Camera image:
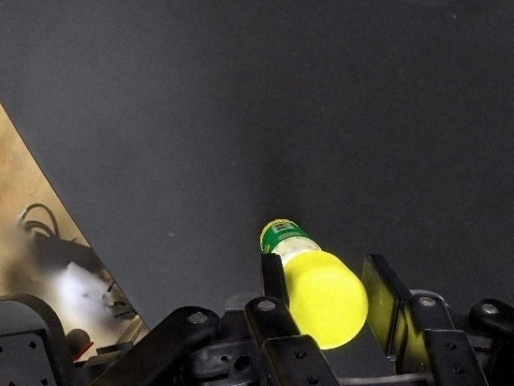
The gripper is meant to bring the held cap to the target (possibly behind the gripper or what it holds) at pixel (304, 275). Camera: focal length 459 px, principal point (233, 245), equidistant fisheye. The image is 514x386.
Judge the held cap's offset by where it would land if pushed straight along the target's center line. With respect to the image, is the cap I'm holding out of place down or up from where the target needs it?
up

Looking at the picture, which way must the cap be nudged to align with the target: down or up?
Down
